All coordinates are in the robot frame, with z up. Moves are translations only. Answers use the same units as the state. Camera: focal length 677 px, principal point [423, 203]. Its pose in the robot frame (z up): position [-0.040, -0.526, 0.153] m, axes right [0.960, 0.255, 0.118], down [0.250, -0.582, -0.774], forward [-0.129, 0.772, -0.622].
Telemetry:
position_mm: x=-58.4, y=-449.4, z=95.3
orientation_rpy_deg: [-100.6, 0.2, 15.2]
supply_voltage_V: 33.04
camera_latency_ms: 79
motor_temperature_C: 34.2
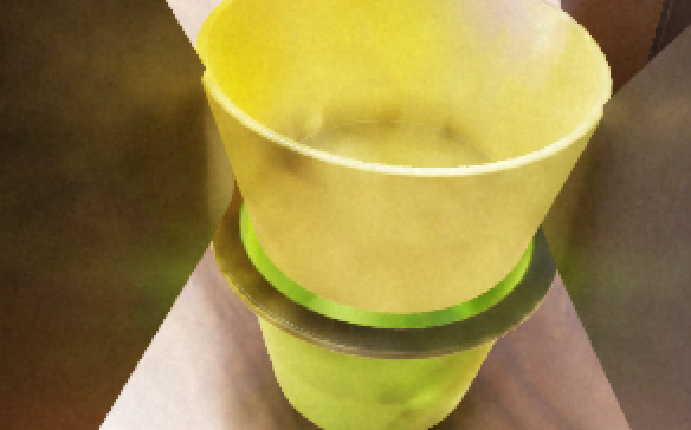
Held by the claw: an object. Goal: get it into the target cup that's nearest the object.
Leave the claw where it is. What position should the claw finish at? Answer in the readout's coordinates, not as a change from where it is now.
x=-58.4, y=-449.4, z=95.3
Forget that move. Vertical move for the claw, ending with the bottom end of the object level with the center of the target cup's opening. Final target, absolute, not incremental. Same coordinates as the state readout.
x=-58.4, y=-449.4, z=90.3
